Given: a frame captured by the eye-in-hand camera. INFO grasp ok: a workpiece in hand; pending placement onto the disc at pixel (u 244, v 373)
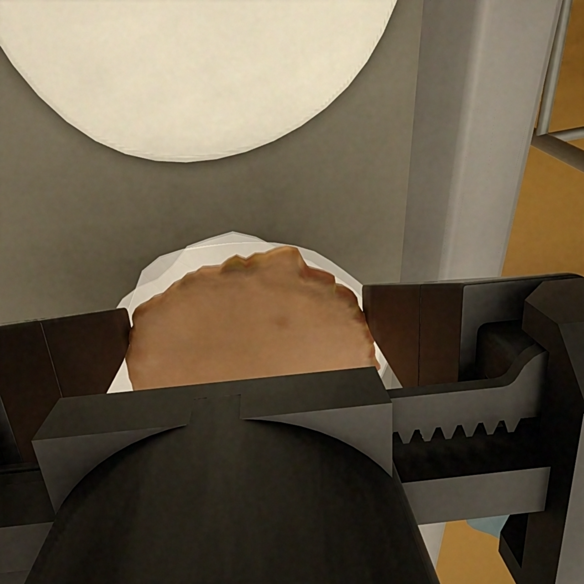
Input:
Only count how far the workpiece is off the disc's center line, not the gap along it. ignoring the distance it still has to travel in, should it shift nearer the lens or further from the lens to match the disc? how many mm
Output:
further from the lens, 27.6 mm
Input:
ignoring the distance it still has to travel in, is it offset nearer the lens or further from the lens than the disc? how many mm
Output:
nearer the lens, 27.6 mm
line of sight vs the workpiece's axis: 40.9 degrees
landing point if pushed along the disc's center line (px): [244, 323]
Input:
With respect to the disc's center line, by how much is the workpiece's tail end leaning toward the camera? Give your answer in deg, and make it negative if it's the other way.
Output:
1.2
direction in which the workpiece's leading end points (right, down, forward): [-0.08, -0.55, 0.83]
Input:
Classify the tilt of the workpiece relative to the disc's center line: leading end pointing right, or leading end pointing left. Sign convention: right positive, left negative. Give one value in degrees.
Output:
6.3
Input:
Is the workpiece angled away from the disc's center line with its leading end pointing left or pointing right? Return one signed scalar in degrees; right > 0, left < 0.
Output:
6.3
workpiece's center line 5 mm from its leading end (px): [251, 367]
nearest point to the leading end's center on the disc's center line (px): [250, 409]
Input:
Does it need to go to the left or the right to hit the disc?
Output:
left
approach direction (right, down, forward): [-0.19, -0.55, 0.81]
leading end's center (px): [250, 358]
